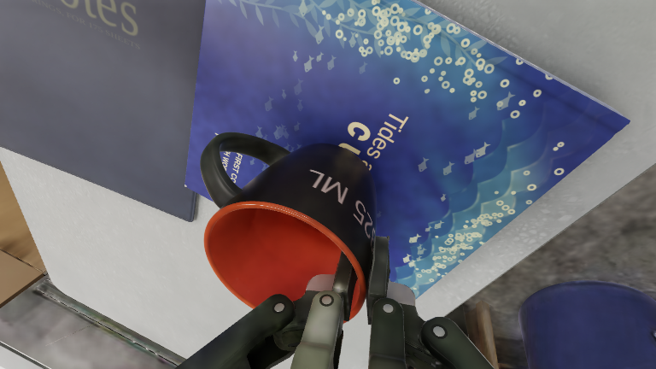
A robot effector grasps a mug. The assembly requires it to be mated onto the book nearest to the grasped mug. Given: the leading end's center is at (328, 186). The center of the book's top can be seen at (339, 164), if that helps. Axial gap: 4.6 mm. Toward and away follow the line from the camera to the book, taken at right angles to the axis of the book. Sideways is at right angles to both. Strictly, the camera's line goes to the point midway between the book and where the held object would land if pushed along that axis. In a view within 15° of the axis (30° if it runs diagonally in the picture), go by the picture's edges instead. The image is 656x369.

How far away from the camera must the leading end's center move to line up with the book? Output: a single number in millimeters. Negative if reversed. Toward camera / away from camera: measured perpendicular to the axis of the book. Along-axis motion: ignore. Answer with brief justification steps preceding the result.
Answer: Leading end at (328, 186), book at (339, 164)
Gap along the axis ≈ 4.6 mm
Pushed straight on, it lands at (329, 183)
Its miss has a component of 20.9 px further from the camera
Scale that way ≈ 1.11 px/mm
Offset = 20.9 / 1.11 = 18.8 mm
Final answer: -18.8
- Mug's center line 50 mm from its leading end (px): (304, 229)
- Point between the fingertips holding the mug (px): (366, 251)
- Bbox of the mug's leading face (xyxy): [284, 142, 375, 224]
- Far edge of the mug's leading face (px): (311, 217)
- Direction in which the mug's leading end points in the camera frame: [0.29, -0.52, 0.80]
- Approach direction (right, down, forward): [0.29, -0.53, 0.79]
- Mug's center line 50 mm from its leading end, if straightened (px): (304, 230)
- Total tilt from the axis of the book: 1°
